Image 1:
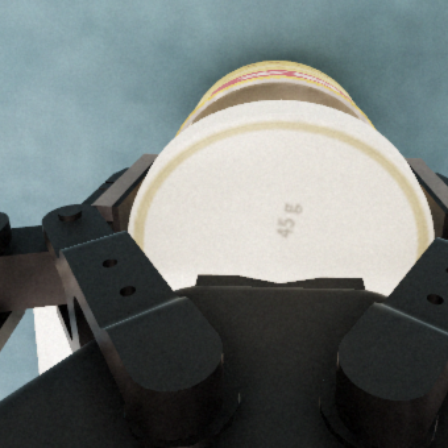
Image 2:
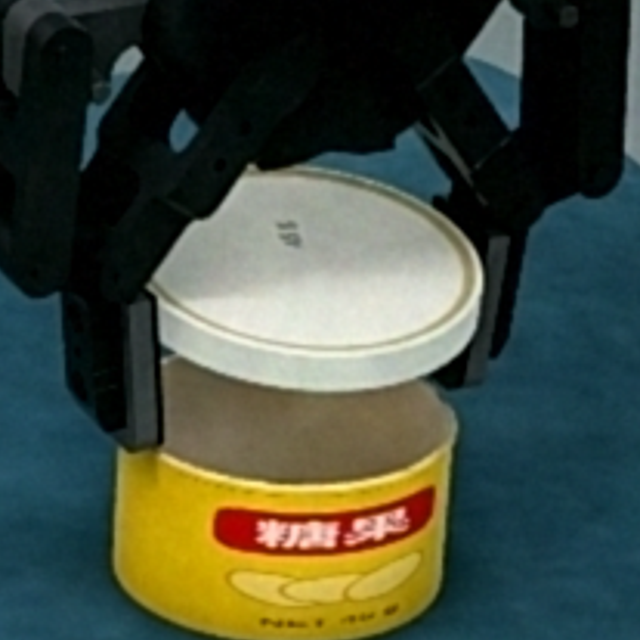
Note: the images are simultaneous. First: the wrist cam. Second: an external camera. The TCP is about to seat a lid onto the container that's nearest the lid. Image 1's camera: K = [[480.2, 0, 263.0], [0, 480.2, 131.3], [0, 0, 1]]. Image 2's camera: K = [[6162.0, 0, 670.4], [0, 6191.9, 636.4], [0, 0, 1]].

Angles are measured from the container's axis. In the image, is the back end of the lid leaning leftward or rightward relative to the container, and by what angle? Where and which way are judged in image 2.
Rightward, 2.9°
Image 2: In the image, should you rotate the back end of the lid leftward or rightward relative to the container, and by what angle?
Leftward, 2.9°
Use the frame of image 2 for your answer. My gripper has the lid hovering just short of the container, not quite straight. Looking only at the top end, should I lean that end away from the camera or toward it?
Away from the camera.
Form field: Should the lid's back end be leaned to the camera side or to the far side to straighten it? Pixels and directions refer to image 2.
The back end should be leaned 6.7° to the far side.
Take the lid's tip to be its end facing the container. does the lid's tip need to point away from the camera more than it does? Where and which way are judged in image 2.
no
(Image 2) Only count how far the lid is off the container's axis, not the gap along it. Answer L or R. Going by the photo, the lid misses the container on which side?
R
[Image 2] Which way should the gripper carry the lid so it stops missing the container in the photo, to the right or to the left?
It should carry it to the left.
